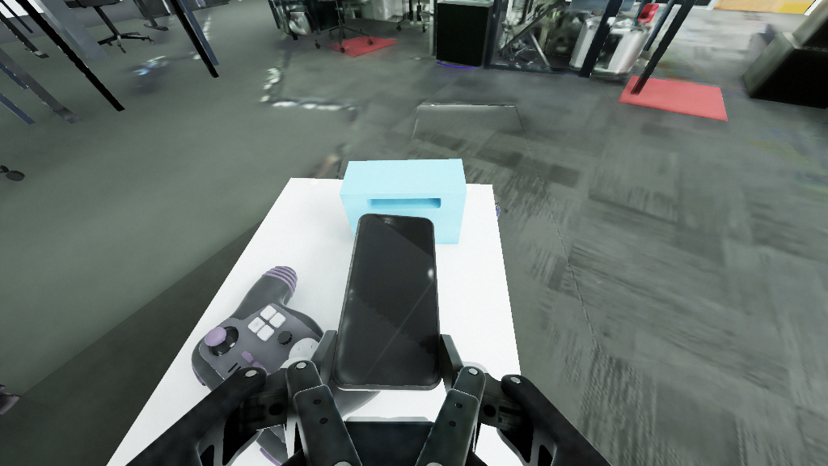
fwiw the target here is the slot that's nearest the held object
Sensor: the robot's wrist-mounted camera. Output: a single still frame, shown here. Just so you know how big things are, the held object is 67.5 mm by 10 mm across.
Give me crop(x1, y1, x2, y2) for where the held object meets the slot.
crop(250, 140, 560, 450)
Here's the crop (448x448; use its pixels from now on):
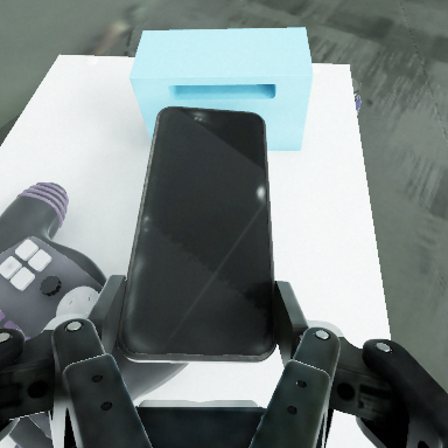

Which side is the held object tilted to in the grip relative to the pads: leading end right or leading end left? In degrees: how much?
0 degrees

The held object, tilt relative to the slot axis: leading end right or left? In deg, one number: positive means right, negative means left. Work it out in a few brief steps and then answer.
Leading end at [212, 112]
50 mm back along its center line: [208, 180]
If it were straight, that would be at [206, 179]
The difference has a component of 1.6 px right
At about 1.81 px/mm, that's 1.6 / 1.81 = 0.9 mm
Its back end leans asin(0.9 / 50) = 1° that way, so its leading end points left
So: -1

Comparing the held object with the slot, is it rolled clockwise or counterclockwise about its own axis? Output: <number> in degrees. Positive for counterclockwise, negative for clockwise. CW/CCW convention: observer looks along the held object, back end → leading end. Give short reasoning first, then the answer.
Across its leading end, its midline runs from [166, 109] to [256, 116]
Matched to the slot, that would run from [167, 113] to [257, 111]
So it's rolled about 8° clockwise
So: -8

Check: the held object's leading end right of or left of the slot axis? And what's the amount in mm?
5.7 mm left

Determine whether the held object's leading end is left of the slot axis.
yes

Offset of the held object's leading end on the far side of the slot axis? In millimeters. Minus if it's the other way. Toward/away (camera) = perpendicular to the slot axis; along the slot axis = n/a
2.4
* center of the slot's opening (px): [222, 92]
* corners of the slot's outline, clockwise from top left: [167, 85], [276, 84], [275, 98], [171, 100]
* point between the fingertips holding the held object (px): [201, 292]
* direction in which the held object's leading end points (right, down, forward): [0.00, -0.78, 0.62]
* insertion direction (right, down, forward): [0.02, -0.77, 0.64]
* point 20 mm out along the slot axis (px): [221, 114]
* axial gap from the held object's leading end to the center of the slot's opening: 17.0 mm
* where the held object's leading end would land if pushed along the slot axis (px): [213, 94]
